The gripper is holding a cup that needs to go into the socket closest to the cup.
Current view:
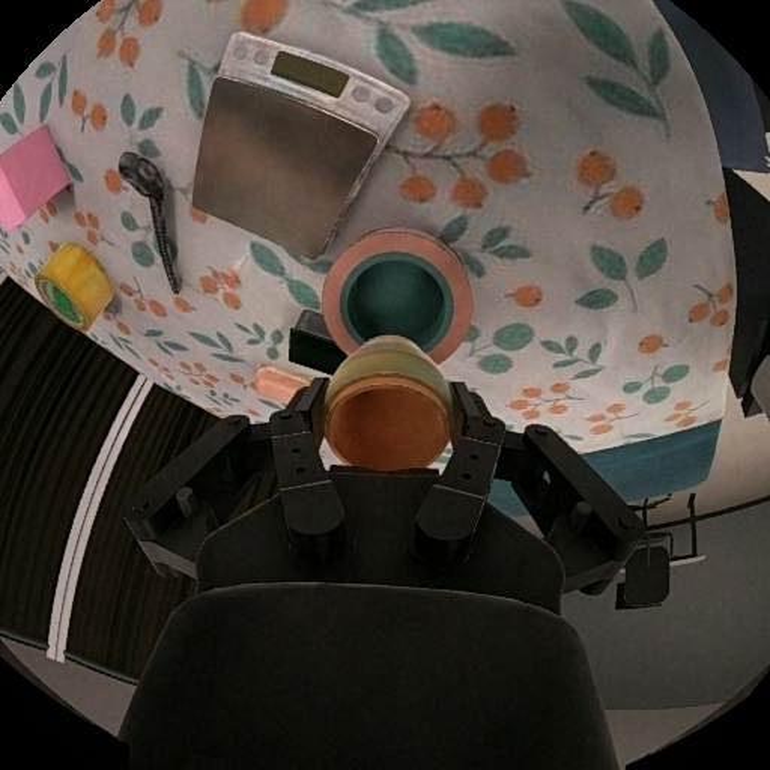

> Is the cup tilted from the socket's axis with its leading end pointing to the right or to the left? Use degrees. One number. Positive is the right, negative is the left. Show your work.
Leading end at [390, 367]
50 mm back along its center line: [387, 427]
If it were straight, that would be at [376, 425]
The difference has a component of 11.0 px to the right
At about 2.37 px/mm, that's 11.0 / 2.37 = 4.6 mm
Its back end leans asin(4.6 / 50) = 5° that way, so its leading end points to the left
Final answer: -5
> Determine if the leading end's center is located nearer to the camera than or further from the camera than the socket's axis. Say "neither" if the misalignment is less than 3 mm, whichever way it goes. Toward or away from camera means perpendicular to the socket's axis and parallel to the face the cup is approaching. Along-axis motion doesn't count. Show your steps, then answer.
Leading end at [390, 367], socket at [395, 308]
Gap along the axis ≈ 27.6 mm
Pushed straight in, it lands at [395, 346]
Its miss has a component of 36.9 px further from the camera
Scale that way ≈ 1.52 px/mm
Offset = 36.9 / 1.52 = 24.3 mm
Final answer: Further
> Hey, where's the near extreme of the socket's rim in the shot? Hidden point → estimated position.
[407, 261]
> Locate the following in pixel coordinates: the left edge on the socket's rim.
[348, 296]
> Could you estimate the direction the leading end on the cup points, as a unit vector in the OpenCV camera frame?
[0.03, -0.54, 0.84]
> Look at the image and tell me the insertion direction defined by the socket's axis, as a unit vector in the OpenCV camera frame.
[0.13, -0.53, 0.84]
